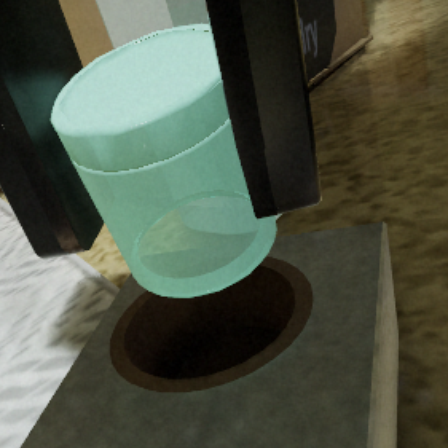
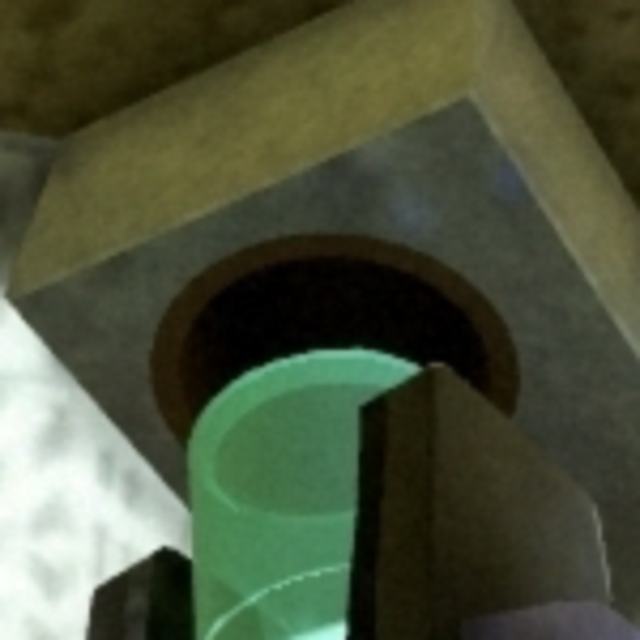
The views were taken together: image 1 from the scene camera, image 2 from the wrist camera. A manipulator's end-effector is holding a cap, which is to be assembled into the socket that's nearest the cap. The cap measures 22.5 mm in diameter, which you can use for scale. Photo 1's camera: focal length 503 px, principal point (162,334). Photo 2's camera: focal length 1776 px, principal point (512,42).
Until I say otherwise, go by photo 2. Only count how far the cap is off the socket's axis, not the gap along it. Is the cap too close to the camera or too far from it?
Too close
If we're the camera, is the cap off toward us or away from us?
toward us
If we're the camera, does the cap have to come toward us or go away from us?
away from us
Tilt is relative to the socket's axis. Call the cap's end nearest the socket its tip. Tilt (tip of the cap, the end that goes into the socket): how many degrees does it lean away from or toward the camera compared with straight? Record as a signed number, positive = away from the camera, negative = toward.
-6°
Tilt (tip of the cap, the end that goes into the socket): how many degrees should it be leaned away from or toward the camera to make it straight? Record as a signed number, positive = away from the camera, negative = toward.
6°
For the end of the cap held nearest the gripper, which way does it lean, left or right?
right
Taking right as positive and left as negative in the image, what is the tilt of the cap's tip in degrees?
-11°
